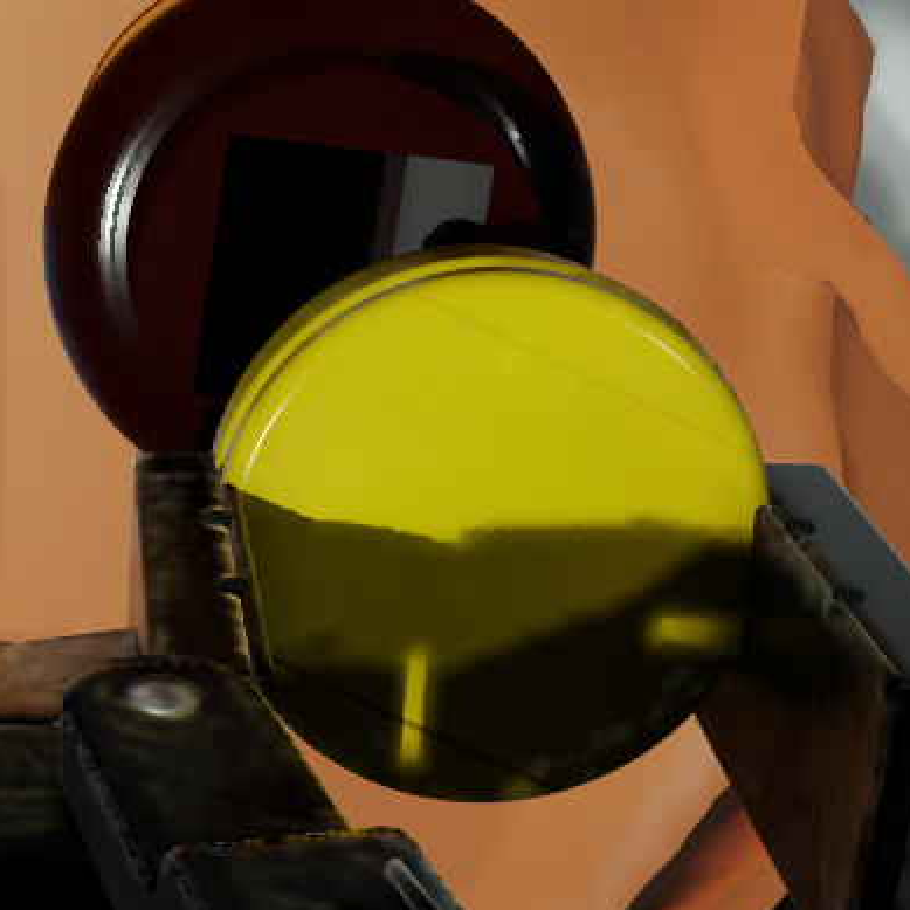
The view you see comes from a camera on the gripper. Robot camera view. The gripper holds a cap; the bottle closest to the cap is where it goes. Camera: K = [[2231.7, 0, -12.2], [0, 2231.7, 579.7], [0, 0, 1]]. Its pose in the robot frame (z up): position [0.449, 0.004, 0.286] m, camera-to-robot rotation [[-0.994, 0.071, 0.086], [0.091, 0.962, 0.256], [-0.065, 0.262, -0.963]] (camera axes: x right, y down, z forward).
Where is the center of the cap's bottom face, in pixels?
(463, 499)
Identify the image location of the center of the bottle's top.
(341, 282)
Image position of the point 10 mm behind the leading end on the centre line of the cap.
(482, 533)
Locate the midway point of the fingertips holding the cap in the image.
(459, 574)
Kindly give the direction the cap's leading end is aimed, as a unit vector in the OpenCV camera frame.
[0.06, -0.28, 0.96]
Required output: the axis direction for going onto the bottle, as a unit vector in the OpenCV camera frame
[0.06, -0.26, 0.96]
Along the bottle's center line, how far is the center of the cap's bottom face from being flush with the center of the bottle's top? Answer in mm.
Hard to tell when looking along the axis: about 0 to 13 mm. A look from the side would help.
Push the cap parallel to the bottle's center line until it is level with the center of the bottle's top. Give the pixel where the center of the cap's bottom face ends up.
(449, 477)
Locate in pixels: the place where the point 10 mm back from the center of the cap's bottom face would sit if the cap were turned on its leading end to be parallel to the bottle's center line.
(482, 530)
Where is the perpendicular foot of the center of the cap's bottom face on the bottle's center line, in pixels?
(350, 296)
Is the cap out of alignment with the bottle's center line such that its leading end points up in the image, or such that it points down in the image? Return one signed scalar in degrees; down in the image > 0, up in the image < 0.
-1
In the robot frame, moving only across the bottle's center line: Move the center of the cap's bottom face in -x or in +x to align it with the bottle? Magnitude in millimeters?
7.9 mm +x
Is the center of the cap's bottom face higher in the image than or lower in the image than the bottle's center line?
Lower
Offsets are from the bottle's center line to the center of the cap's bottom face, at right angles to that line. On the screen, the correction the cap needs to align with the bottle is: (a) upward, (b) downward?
(a) upward
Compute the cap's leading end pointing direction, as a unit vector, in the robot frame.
[0.00, -0.02, -1.00]
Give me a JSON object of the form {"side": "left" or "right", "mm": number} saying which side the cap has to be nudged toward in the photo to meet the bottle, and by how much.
{"side": "left", "mm": 9.4}
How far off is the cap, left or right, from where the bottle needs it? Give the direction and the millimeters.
9.4 mm right
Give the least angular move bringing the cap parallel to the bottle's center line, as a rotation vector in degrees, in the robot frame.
[1, 0, 0]
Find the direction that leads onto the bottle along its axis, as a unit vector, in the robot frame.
[0.00, 0.00, -1.00]
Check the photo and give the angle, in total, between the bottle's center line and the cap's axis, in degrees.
1
